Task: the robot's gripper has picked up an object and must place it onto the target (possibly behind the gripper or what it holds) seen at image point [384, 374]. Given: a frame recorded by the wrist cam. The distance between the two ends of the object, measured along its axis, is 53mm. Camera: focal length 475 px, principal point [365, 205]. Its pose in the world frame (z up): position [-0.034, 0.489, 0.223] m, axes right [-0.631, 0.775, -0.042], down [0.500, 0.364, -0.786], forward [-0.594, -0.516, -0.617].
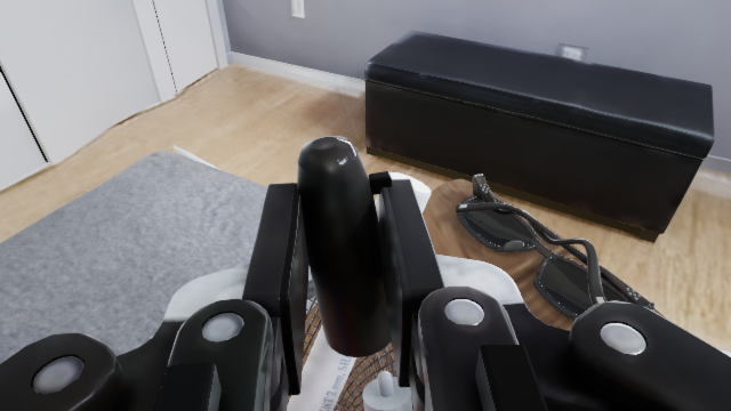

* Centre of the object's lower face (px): [360, 328]
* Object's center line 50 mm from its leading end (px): [327, 154]
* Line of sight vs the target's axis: 32°
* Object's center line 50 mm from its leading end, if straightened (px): [348, 163]
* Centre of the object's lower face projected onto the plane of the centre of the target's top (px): [364, 379]
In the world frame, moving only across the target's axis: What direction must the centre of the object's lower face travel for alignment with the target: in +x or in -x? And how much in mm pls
-x, 5 mm
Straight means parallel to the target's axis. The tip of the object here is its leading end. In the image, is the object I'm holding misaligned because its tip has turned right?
Yes
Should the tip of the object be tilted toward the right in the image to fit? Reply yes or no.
no
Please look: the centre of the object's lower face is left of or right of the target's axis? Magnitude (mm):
Left, 6 mm
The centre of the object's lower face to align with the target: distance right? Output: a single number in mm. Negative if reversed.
6
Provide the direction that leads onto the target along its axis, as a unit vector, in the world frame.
[0.00, 0.00, -1.00]
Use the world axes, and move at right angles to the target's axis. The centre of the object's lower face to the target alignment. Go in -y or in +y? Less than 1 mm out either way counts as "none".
+y
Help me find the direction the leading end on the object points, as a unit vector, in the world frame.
[0.01, 0.12, -0.99]
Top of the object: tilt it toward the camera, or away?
Toward
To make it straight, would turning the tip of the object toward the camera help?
No
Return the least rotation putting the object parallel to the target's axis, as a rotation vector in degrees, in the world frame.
[-7, 1, 0]
